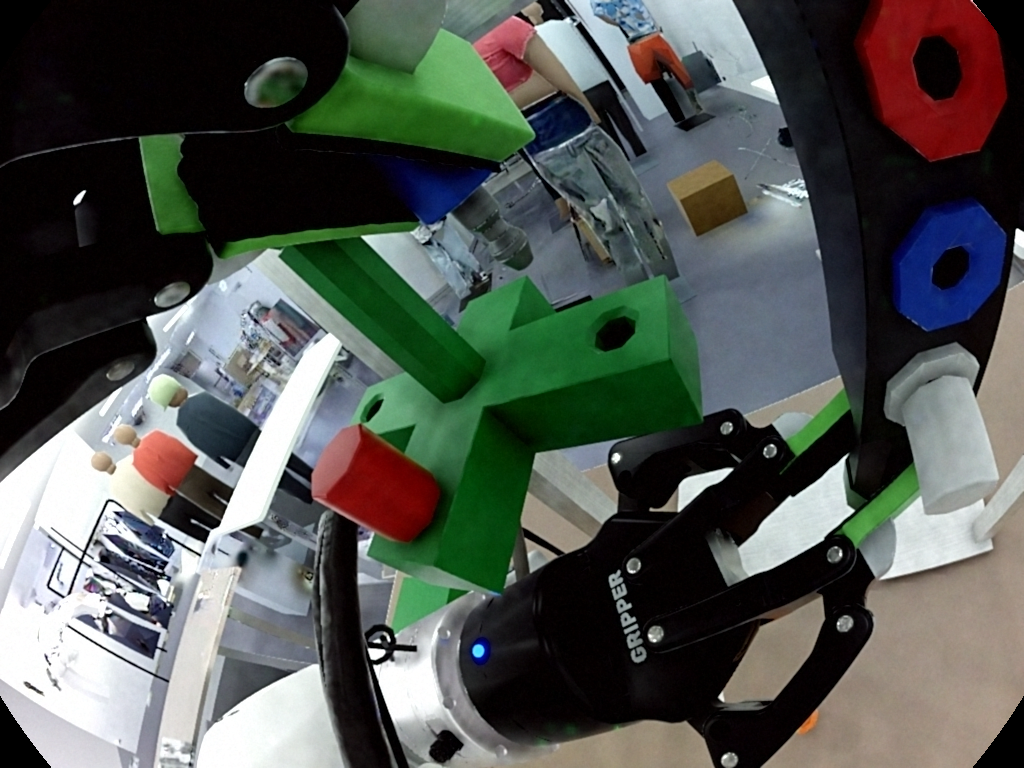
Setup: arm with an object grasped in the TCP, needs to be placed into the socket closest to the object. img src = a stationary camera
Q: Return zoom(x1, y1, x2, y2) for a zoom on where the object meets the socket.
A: zoom(420, 130, 710, 420)
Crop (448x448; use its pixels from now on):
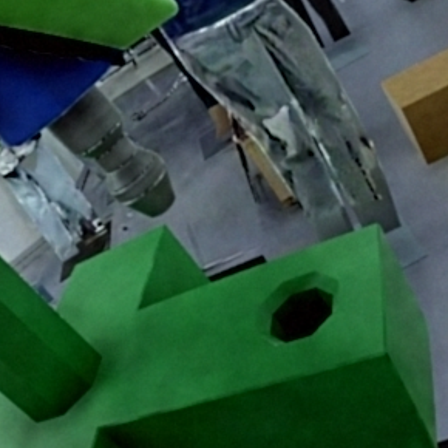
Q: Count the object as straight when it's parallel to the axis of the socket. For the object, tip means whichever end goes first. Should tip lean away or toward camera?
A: away
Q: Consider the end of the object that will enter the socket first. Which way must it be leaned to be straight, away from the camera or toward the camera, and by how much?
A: Away from the camera, 2.3°
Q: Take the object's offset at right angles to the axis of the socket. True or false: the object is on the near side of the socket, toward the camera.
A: False
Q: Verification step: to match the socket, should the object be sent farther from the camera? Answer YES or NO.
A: NO
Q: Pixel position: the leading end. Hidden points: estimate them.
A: [163, 207]
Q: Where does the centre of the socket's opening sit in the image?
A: [296, 306]
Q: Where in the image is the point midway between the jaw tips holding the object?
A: [13, 16]
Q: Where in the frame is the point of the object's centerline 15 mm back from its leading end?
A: [77, 112]
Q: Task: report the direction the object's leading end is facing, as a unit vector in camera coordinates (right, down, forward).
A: [0.63, 0.59, 0.51]
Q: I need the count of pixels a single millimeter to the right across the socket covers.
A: 7.7
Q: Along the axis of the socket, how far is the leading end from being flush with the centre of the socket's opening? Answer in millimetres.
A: 20.8 mm
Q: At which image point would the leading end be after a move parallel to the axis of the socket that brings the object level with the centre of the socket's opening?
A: [254, 324]
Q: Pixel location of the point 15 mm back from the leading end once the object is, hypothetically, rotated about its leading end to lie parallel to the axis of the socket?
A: [82, 109]
